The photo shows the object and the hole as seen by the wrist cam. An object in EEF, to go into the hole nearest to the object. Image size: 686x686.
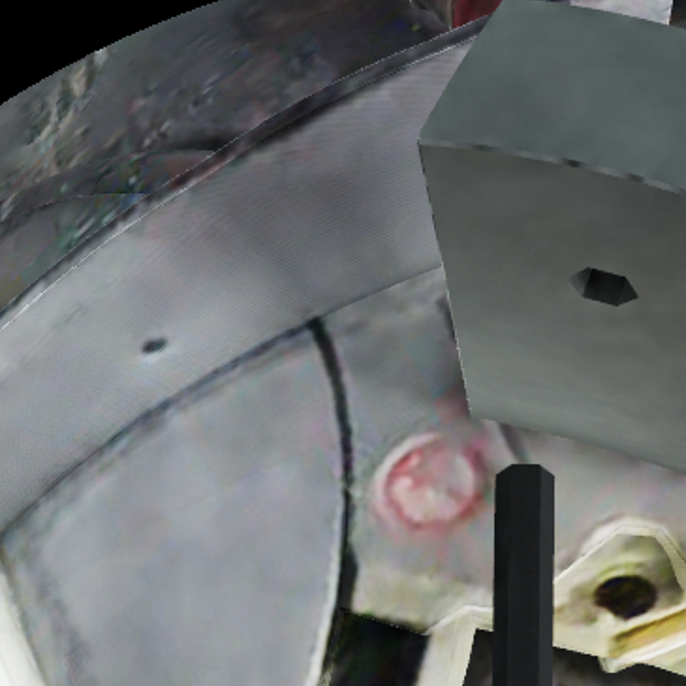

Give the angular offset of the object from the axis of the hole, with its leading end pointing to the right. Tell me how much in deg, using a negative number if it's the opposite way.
-14

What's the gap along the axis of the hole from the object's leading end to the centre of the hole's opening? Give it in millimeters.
31.4 mm

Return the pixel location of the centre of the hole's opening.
(603, 287)

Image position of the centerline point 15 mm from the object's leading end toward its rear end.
(523, 574)

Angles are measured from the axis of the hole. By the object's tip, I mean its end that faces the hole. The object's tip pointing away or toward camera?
away

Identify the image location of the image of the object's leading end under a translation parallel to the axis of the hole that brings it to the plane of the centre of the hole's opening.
(586, 290)

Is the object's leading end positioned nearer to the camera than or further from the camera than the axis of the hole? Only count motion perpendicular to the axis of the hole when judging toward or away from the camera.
Further

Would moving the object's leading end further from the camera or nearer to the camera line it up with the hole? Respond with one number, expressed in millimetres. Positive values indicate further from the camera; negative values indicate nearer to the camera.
-2.3

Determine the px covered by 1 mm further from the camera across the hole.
3.4

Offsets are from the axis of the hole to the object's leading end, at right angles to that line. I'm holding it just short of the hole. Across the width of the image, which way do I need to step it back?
To the right.
